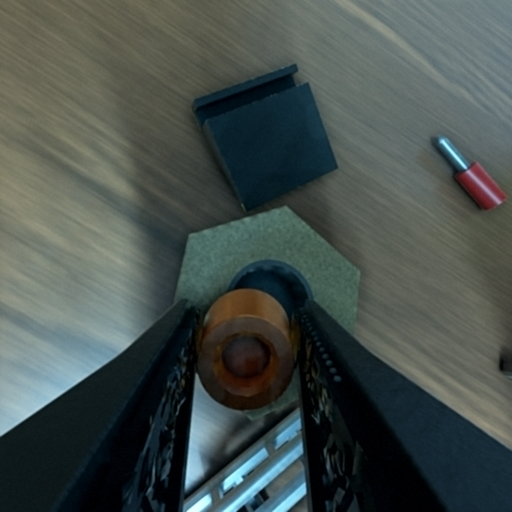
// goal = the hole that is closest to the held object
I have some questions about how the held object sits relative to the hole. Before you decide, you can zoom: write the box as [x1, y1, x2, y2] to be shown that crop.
[100, 220, 330, 450]
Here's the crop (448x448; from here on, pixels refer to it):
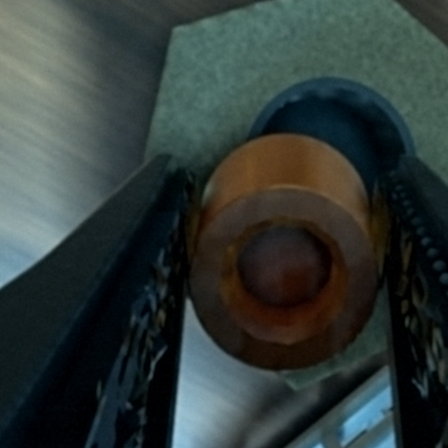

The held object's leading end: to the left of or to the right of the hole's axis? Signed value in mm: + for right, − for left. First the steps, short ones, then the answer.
Leading end at [285, 217], hole at [332, 165]
Gap along the axis ≈ 6.9 mm
Pushed straight in, it lands at [279, 215]
Its miss has a component of 53.3 px left
Scale that way ≈ 5.11 px/mm
Offset = 53.3 / 5.11 = 10.4 mm
=> -10.4

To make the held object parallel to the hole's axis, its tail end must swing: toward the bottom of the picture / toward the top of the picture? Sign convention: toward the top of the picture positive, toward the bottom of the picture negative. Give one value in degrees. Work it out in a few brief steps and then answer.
Leading end at [285, 217]
20 mm back along its center line: [284, 258]
If it were straight, that would be at [308, 225]
The difference has a component of 32.5 px toward the bottom of the picture
At about 7.17 px/mm, that's 32.5 / 7.17 = 4.5 mm
Its tail end leans asin(4.5 / 20) = 13° that way, so its leading end points toward the top of the picture
=> 13

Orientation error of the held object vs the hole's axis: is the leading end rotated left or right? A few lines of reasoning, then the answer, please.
Leading end at [285, 217]
20 mm back along its center line: [284, 258]
If it were straight, that would be at [308, 225]
The difference has a component of 22.6 px left
At about 6.81 px/mm, that's 22.6 / 6.81 = 3.3 mm
Its tail end leans asin(3.3 / 20) = 9° that way, so its leading end points right
=> Right

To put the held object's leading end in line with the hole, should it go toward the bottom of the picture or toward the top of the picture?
Up

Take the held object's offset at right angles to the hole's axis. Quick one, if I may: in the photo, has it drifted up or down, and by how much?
Down, 9.3 mm

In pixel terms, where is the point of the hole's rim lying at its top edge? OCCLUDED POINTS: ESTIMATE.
[332, 87]

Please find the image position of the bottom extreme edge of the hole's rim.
[333, 248]

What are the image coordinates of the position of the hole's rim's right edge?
[408, 166]

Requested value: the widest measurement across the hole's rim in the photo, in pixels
161 px

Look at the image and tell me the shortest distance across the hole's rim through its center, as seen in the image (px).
154 px

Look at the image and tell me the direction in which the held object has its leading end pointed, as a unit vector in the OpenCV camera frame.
[-0.03, -0.04, 1.00]
